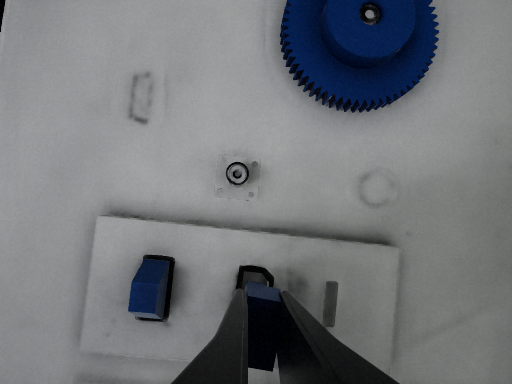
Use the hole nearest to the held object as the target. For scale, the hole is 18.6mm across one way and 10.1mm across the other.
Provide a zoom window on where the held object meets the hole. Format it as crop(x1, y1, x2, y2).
crop(190, 240, 310, 360)
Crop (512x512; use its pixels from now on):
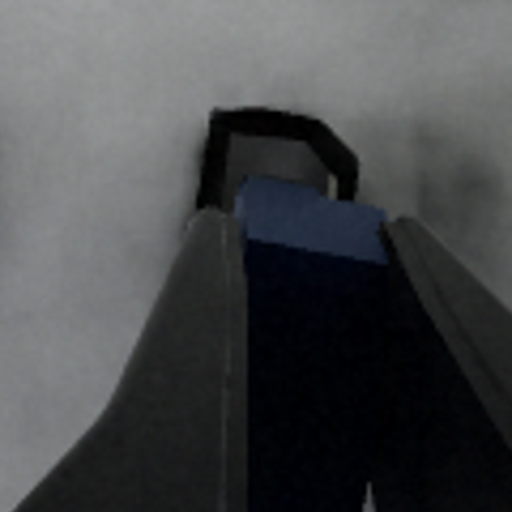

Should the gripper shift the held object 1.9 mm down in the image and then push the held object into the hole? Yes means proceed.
No. That move goes the wrong way. Swing the held object's rear end 4° up in the image, pivoting on its leading end. Turn it 5° counterclockwise, as seen from its rear end. Shift the held object 1.9 mm up in the image. Then slide it straight in.

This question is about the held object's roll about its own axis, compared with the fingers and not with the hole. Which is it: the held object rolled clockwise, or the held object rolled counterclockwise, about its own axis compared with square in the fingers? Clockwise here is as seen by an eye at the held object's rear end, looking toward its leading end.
clockwise
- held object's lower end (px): [277, 281]
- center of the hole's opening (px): [274, 244]
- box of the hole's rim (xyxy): [208, 133, 336, 353]
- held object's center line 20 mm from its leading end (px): [295, 373]
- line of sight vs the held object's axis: 19°
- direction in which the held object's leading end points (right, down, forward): [-0.07, -0.02, 1.00]
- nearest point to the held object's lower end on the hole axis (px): [277, 258]
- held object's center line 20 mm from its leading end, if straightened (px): [289, 352]
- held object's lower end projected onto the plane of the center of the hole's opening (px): [275, 267]
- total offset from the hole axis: 1.9 mm
